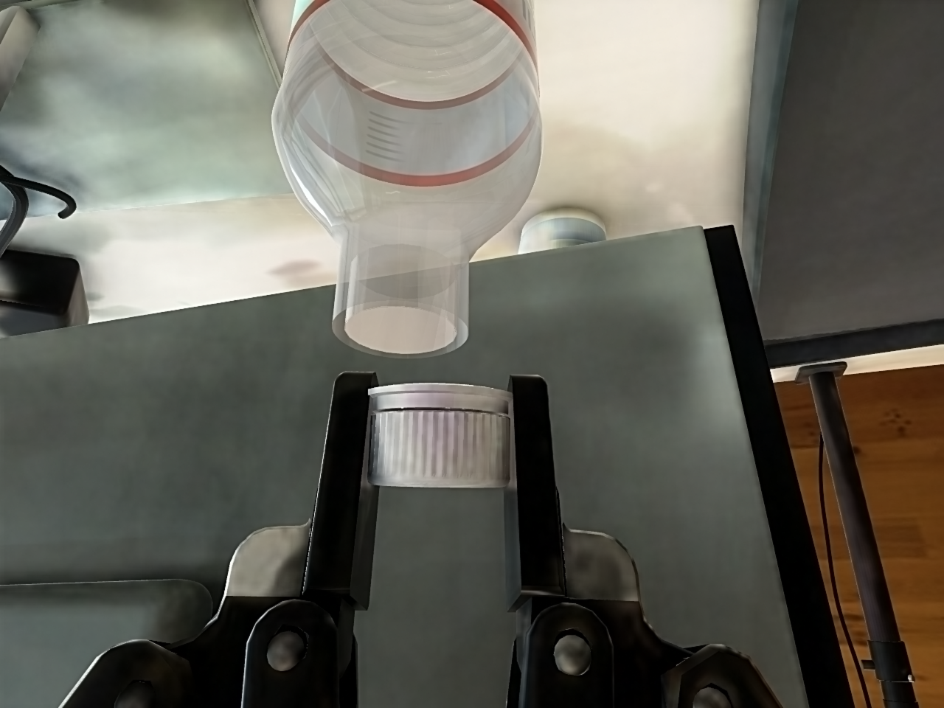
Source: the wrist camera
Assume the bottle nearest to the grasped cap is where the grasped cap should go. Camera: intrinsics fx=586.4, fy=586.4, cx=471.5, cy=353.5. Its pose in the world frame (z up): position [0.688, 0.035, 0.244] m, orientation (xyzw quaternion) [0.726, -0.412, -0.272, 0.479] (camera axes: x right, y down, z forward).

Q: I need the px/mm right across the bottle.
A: 5.1
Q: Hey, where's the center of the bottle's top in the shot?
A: [401, 332]
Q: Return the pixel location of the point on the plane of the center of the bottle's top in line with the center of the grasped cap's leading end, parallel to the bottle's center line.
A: [442, 321]
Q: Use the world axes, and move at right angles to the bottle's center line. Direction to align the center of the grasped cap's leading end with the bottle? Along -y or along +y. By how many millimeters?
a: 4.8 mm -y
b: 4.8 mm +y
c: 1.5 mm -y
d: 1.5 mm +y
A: b
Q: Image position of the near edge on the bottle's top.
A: [400, 306]
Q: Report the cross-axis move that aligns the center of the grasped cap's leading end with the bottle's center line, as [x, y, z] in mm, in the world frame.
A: [-8.4, 4.8, 0.0]
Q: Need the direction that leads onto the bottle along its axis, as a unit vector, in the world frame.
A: [0.00, 0.00, -1.00]
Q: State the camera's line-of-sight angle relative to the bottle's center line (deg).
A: 65°
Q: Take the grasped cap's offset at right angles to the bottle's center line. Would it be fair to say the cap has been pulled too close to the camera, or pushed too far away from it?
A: pulled
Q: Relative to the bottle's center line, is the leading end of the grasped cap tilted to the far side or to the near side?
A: near side
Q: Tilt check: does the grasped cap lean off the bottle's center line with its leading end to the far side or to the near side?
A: near side
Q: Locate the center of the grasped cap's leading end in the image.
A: [440, 392]
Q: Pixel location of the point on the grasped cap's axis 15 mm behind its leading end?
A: [438, 477]
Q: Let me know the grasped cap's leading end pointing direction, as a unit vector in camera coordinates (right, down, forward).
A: [0.02, -0.98, 0.20]
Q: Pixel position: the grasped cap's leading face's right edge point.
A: [515, 394]
